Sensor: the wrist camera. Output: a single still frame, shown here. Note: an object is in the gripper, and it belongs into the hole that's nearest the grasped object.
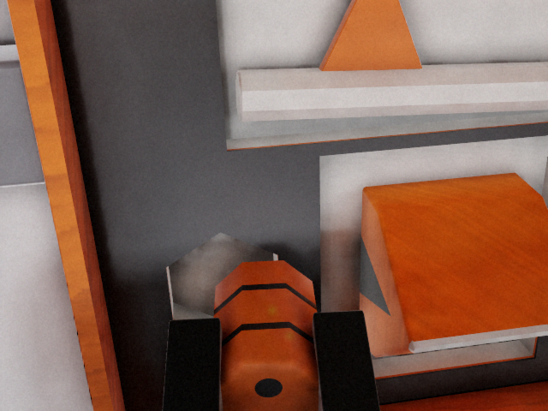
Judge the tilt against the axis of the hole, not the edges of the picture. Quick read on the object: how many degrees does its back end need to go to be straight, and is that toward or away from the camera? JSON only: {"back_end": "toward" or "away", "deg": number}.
{"back_end": "toward", "deg": 7}

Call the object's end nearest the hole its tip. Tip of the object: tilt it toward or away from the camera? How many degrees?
Away, 7°

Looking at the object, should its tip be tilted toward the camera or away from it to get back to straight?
away

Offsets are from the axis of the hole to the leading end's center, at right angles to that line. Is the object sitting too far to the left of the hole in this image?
No

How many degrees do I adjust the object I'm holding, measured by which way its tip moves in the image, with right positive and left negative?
-8°
